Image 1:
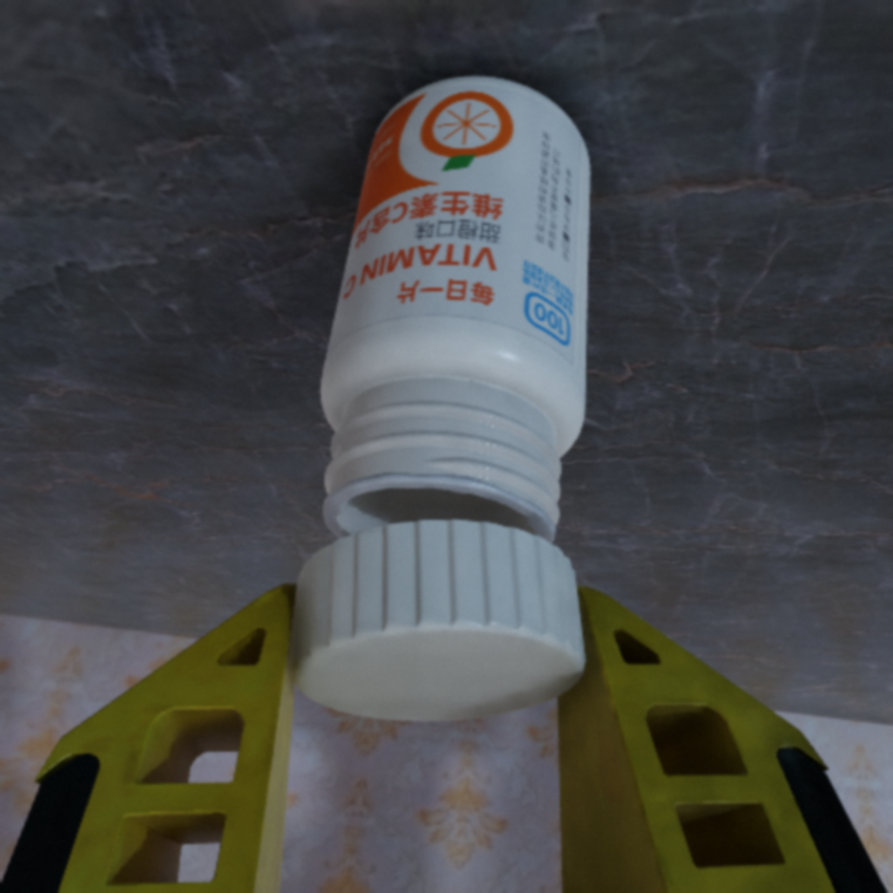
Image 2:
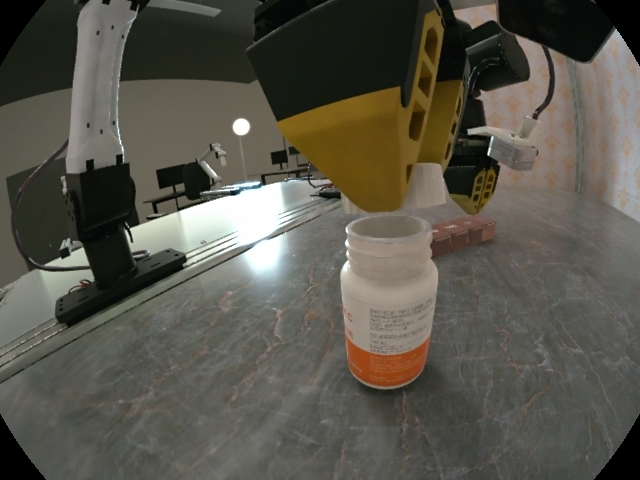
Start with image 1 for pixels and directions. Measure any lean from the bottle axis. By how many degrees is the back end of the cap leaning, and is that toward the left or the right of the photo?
7.5°, toward the right.

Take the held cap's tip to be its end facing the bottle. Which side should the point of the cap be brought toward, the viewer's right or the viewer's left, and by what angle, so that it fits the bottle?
The viewer's right, 7.5°

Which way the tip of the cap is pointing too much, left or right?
It points too much to the left.

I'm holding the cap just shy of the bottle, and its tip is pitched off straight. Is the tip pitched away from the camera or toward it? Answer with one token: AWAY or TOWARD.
AWAY

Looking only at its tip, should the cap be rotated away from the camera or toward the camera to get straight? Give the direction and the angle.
Toward the camera, 6.7°

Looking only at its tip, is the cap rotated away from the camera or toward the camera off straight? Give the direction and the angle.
Away from the camera, 6.7°

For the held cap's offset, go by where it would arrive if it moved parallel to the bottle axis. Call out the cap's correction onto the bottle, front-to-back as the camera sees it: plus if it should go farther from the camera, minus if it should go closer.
-2.7 mm

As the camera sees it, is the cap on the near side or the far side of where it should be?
the far side

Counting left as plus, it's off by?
-0.9 mm

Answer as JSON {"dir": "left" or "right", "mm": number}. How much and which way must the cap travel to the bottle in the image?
{"dir": "left", "mm": 0.9}
